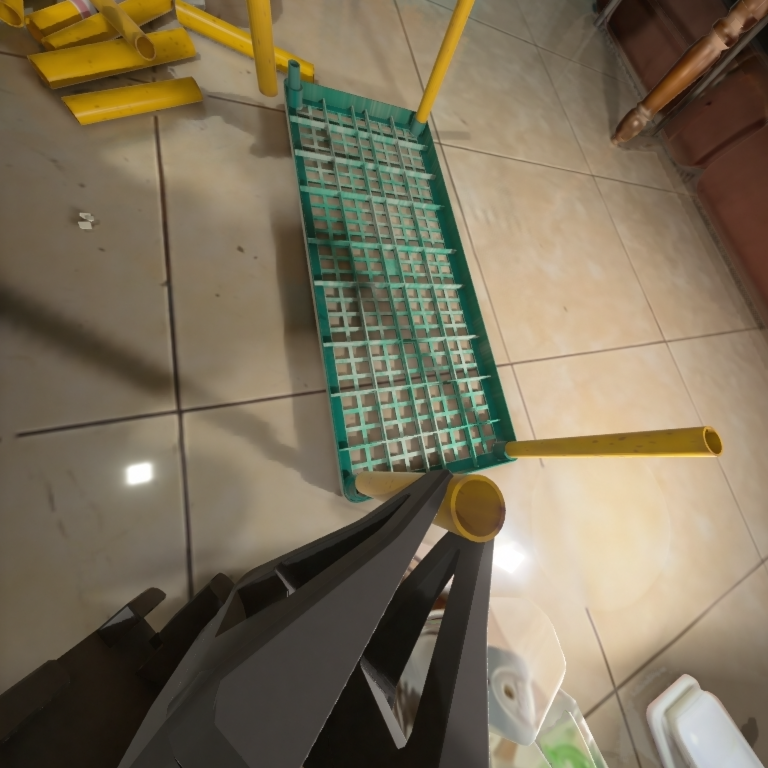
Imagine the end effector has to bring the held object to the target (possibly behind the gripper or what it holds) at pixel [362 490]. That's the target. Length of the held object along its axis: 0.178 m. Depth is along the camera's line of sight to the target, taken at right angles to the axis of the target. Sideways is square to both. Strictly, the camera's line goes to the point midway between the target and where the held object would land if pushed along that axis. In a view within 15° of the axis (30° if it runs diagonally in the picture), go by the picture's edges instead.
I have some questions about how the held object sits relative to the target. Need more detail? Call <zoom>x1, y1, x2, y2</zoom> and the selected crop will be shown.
<zoom>320, 430, 420, 530</zoom>
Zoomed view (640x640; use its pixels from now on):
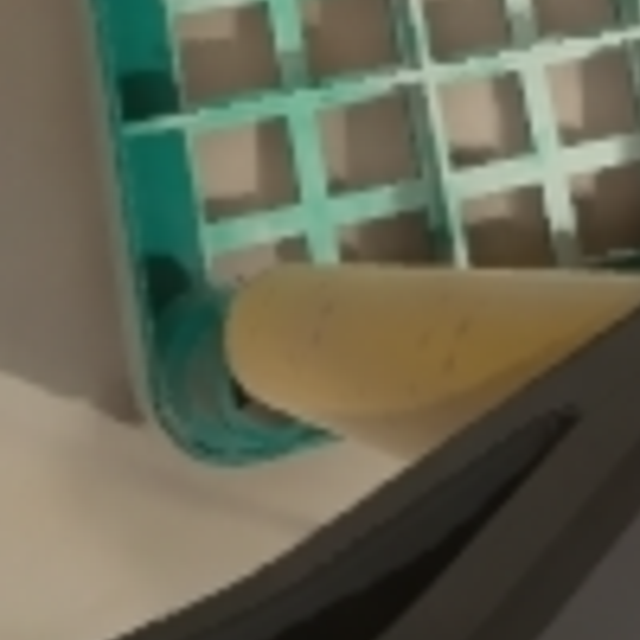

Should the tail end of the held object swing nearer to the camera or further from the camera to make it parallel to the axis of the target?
Further

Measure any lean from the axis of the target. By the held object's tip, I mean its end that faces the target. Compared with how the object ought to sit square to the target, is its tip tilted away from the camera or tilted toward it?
Away from the camera

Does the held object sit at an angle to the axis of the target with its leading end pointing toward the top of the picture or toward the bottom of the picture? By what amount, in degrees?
Down, 1°

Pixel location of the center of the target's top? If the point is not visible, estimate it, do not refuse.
(272, 386)

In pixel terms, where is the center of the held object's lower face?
(292, 334)

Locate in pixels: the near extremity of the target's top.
(222, 368)

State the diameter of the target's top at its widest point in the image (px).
117 px

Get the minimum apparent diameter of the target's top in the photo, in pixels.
105 px

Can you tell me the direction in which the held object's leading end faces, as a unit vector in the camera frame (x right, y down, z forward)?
[-0.26, 0.29, 0.92]

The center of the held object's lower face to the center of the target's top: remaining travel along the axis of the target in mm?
Can't tell exactly at this size: probably 0 to 8 mm. A closer look would settle it.

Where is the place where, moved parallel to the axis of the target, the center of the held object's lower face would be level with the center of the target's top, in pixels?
(286, 332)

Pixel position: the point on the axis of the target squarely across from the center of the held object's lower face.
(277, 389)

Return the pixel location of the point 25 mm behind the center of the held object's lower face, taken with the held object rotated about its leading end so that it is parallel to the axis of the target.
(340, 349)
